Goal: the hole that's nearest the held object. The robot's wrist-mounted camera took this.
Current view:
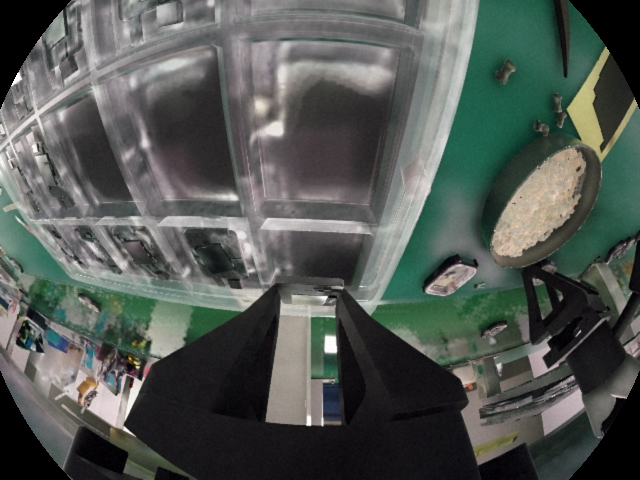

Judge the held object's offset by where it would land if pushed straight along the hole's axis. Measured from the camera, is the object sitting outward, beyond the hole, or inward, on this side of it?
Outward
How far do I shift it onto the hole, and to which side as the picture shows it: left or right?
3 mm to the right
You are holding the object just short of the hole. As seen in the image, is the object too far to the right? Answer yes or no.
No
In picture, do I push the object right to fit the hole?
Yes
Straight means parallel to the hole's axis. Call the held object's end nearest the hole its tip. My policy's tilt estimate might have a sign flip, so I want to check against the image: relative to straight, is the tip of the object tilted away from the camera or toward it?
The tip is tilted toward the camera.
